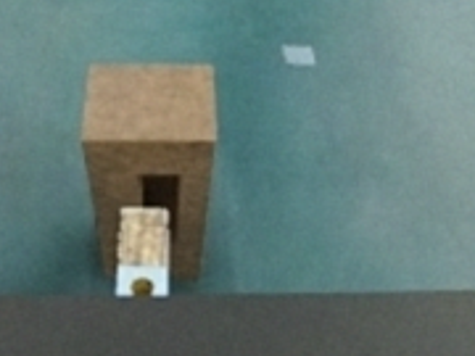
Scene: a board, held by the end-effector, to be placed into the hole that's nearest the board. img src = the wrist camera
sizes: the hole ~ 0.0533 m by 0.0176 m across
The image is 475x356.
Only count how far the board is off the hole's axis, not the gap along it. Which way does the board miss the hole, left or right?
left
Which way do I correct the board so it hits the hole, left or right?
right
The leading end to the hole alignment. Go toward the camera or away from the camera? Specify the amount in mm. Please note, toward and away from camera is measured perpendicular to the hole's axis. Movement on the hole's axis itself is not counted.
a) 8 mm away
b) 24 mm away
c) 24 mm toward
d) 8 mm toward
a
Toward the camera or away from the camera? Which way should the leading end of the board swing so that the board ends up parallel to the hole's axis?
toward
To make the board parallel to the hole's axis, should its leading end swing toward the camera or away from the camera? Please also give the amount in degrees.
toward, 9°
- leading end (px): [145, 252]
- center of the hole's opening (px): [159, 210]
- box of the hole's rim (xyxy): [136, 174, 181, 241]
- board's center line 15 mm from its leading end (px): [144, 283]
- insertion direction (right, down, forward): [0.02, -0.88, 0.47]
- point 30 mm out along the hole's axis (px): [157, 273]
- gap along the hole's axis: 25 mm
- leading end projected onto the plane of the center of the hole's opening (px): [146, 199]
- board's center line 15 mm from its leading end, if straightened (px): [143, 286]
